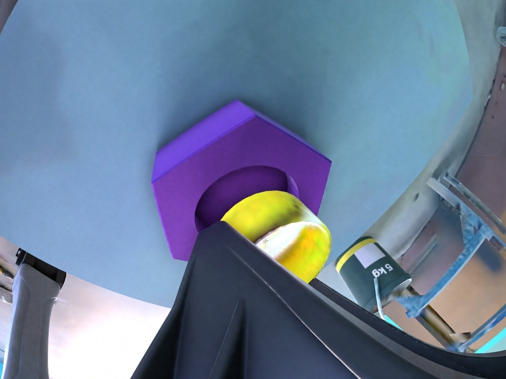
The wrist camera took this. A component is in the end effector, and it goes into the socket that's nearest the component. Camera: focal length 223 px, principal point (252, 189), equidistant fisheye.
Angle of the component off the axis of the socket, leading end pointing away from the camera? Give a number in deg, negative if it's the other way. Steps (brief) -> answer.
If it were straight, the component would be seen about 51° from end-on
It's seen about 44° from end-on
Its back end leans 51 - 44 = 7° nearer to the camera, so its leading end points further from the camera
Final answer: 7
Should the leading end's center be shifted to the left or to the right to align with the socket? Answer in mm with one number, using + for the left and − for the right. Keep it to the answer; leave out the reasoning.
0.6
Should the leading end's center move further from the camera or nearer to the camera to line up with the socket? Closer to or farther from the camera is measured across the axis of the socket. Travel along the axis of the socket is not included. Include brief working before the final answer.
Leading end at (262, 237), socket at (249, 214)
Gap along the axis ≈ 5.8 mm
Pushed straight in, it lands at (257, 226)
Its miss has a component of 14.2 px further from the camera
Scale that way ≈ 1.83 px/mm
Offset = 14.2 / 1.83 = 7.8 mm
Final answer: Nearer
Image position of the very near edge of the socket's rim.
(230, 171)
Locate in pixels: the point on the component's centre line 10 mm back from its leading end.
(274, 253)
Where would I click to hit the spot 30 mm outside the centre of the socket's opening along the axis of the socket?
(281, 282)
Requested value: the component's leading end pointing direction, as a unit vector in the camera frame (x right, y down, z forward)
[-0.38, -0.40, 0.83]
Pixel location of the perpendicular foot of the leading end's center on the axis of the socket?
(254, 224)
